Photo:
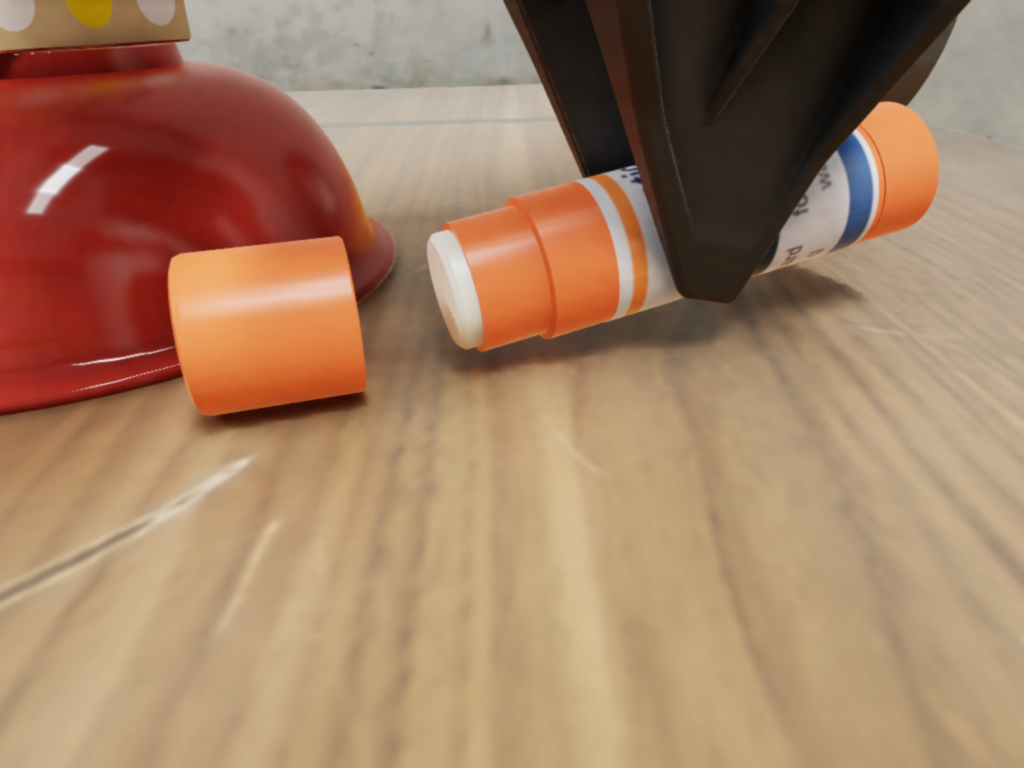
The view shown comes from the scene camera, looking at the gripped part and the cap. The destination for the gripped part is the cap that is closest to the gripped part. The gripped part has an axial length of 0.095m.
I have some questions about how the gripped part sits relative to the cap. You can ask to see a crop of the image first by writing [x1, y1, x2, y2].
[290, 90, 740, 540]
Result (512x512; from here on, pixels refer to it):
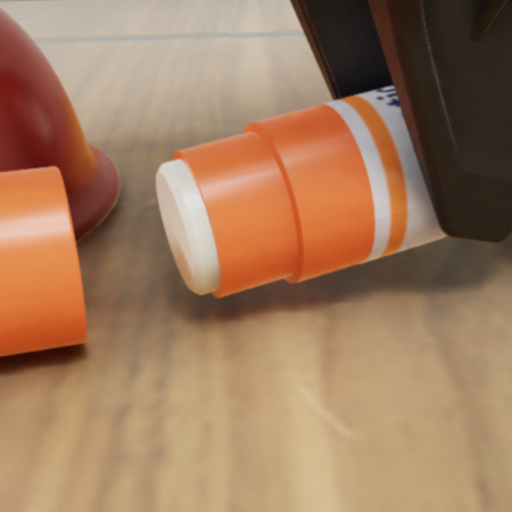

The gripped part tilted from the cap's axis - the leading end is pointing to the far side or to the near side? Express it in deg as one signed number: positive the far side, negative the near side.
2

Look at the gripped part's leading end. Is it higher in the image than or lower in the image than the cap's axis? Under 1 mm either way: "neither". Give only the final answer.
Higher

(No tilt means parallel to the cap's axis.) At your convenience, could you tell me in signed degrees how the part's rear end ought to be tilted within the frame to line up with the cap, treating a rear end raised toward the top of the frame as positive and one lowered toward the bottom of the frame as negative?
-8°

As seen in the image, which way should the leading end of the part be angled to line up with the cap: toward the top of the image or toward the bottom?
top

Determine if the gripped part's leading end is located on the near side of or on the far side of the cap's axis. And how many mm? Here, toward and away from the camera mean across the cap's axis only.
Hard to tell from this view: somewhere between 3.0 mm to the near side and 8.0 mm to the far side. I'd look again from closer, or from another side.
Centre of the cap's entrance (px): (71, 255)
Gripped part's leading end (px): (175, 232)
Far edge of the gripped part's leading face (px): (165, 233)
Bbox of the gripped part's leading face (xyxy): [153, 165, 197, 296]
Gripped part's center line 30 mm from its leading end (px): (351, 181)
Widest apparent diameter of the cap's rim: 162 px
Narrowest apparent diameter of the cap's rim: 11 px
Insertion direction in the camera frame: [-0.95, 0.16, -0.26]
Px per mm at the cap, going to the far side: 0.5
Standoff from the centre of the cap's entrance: 16.1 mm
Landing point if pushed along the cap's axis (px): (69, 246)
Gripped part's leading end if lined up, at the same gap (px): (177, 241)
